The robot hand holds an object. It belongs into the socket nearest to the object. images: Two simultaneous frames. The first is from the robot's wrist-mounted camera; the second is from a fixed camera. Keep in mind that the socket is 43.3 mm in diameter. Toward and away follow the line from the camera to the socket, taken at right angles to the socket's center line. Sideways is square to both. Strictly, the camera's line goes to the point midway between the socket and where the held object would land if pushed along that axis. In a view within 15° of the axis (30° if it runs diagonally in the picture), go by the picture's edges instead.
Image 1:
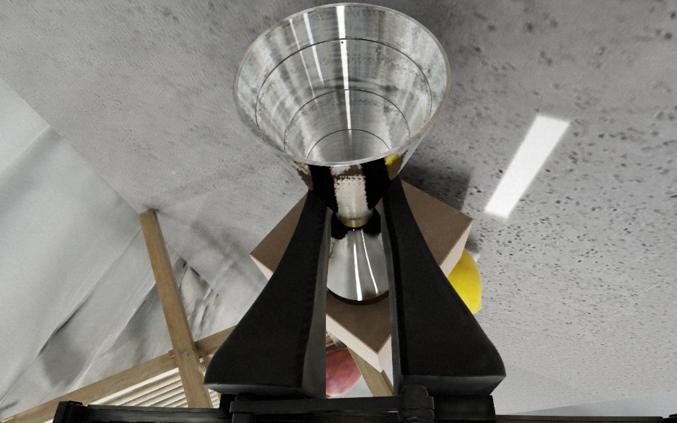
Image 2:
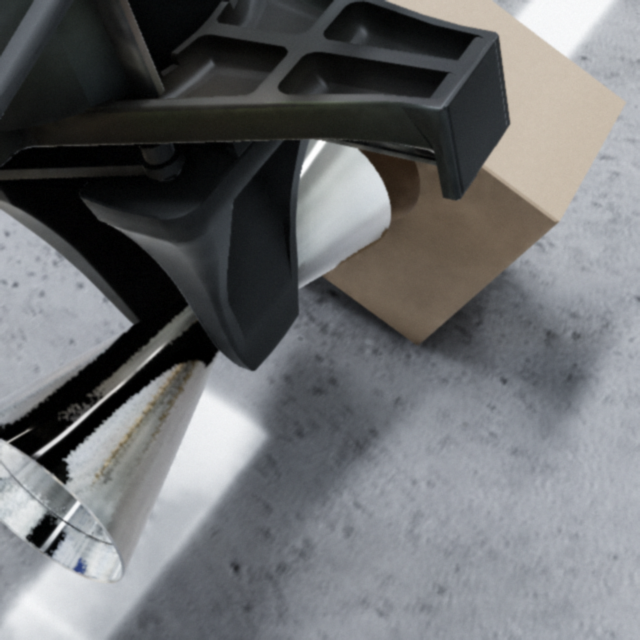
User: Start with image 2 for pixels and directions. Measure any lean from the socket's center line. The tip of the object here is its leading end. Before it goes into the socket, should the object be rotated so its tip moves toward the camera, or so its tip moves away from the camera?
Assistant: It should be rotated so its tip moves toward the camera.
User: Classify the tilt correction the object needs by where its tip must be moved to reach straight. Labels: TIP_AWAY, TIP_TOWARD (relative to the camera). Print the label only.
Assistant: TIP_TOWARD
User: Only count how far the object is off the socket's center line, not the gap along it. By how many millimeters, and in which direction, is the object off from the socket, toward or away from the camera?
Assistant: 1.5 mm toward the camera
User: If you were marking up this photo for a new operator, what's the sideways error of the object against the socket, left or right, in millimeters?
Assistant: Left, 1.5 mm
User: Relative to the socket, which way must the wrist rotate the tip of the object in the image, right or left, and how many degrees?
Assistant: Left, 4 degrees
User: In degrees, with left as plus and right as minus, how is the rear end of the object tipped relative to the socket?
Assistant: +4°
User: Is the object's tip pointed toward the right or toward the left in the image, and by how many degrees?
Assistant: Toward the right, 4°
